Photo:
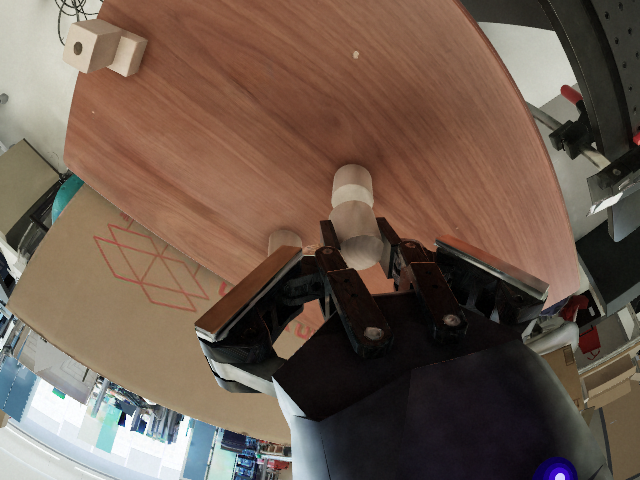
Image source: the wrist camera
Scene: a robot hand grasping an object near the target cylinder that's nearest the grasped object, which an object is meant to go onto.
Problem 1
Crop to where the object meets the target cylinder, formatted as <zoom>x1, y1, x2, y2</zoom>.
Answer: <zoom>300, 160, 420, 280</zoom>
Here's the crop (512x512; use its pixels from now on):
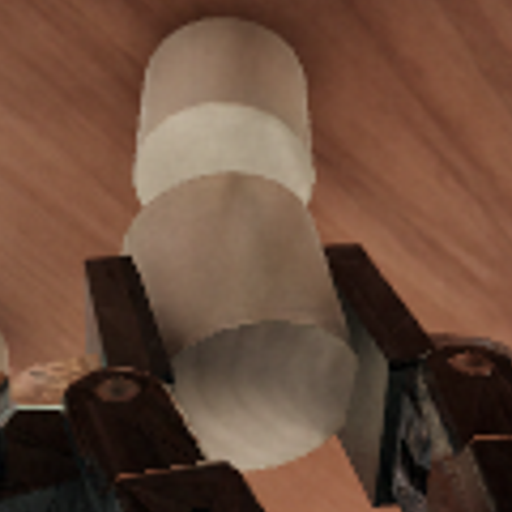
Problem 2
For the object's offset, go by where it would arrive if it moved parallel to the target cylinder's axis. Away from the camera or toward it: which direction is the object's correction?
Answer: Away from the camera.
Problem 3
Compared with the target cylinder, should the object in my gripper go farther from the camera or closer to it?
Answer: It should go farther from the camera.
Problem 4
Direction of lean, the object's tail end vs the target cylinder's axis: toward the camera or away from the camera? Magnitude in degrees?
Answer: away, 2 deg
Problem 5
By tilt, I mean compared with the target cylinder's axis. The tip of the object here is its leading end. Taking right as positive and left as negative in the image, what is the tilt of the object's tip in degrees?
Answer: -10°
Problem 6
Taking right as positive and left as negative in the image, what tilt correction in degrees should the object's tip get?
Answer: 10°
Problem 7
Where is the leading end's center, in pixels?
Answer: (219, 249)
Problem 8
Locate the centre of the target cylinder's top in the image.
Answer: (223, 181)
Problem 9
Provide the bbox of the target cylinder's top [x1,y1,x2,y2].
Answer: [133, 104, 313, 251]
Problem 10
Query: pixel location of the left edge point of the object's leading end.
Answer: (121, 259)
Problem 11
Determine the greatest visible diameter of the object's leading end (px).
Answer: 196 px
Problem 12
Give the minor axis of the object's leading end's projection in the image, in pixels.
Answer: 146 px
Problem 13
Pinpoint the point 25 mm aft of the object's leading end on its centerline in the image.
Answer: (250, 372)
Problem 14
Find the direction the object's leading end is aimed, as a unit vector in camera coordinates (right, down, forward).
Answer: [-0.09, -0.70, 0.71]
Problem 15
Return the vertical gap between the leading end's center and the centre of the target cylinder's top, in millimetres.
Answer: 19.9 mm
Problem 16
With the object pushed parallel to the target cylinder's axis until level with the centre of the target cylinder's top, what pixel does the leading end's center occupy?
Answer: (220, 171)
